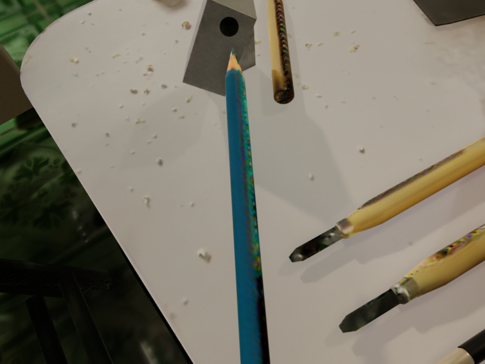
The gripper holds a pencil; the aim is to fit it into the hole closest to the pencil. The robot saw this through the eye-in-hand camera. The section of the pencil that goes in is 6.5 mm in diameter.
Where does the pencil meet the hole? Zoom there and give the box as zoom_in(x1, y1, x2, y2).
zoom_in(170, 0, 300, 130)
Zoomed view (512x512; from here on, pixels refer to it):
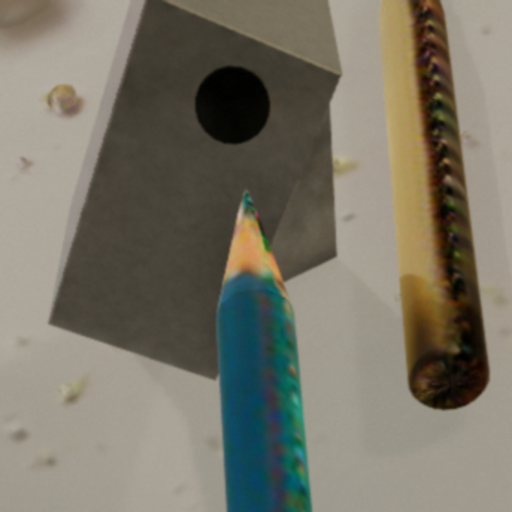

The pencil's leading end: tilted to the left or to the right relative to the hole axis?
left

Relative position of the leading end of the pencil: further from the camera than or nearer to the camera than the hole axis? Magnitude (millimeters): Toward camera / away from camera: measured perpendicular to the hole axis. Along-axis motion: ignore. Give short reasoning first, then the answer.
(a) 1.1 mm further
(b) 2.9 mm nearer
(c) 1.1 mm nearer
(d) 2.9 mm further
Leading end at (245,189), hole at (232,106)
Gap along the axis ≈ 31.2 mm
Pushed straight in, it lands at (241,80)
Its miss has a component of 25.7 px nearer to the camera
Scale that way ≈ 8.75 px/mm
Offset = 25.7 / 8.75 = 2.9 mm
=> b

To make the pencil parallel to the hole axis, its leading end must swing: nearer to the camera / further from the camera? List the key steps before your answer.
If it were straight, the pencil would be seen about 23° from end-on
It's seen about 42° from end-on
Its tail end leans 42 - 23 = 19° further from the camera, so its leading end points nearer to the camera
=> further

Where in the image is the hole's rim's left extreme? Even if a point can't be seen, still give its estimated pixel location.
(194,106)

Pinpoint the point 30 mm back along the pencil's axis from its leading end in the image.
(263,424)

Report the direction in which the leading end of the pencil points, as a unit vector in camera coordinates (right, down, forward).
[-0.07, -0.90, 0.43]

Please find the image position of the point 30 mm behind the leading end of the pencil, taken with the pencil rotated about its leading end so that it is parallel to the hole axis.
(251,335)

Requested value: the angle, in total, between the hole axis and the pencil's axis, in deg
19°
